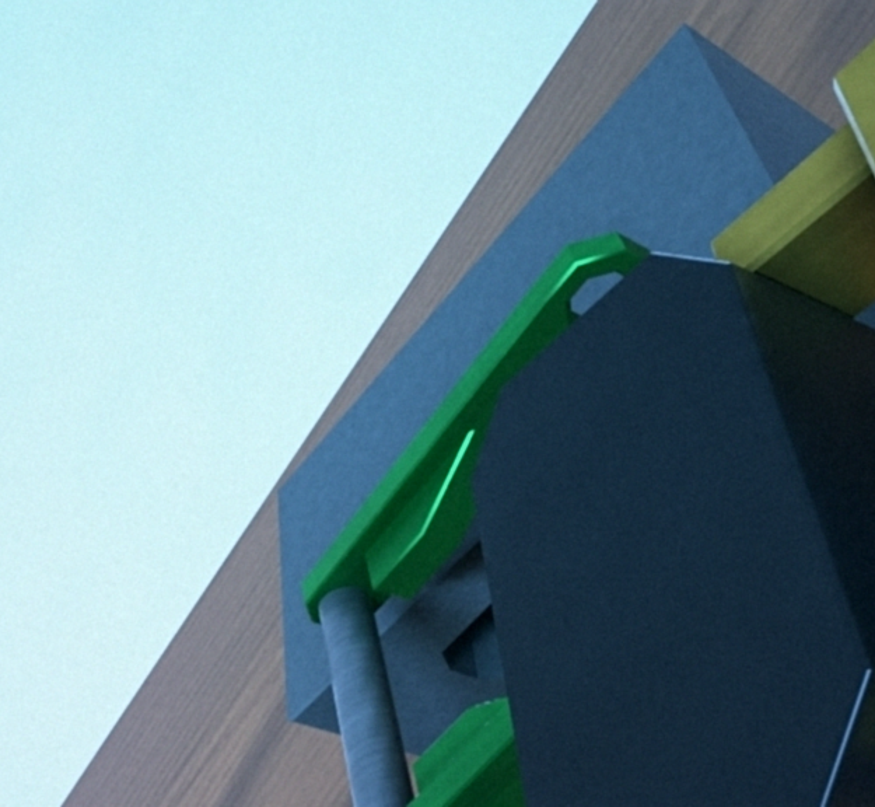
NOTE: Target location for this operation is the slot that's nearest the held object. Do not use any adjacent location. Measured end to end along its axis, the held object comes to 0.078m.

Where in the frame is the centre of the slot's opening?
(611, 543)
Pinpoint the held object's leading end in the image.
(462, 439)
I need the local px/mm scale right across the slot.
6.9
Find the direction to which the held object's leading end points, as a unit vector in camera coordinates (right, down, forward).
[-0.22, -0.65, 0.73]
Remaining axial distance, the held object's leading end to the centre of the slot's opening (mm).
4.2 mm
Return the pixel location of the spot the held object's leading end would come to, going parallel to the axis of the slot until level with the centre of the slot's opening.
(458, 415)
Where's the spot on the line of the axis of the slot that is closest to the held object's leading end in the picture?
(618, 566)
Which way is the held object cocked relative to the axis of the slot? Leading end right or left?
left
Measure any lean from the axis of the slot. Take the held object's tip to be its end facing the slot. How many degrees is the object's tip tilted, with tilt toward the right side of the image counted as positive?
-5.3°
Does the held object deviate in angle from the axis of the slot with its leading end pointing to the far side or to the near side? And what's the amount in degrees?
far side, 0.8 degrees
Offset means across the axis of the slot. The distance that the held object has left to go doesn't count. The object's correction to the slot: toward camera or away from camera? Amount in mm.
Away from camera, 32.6 mm.
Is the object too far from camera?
No
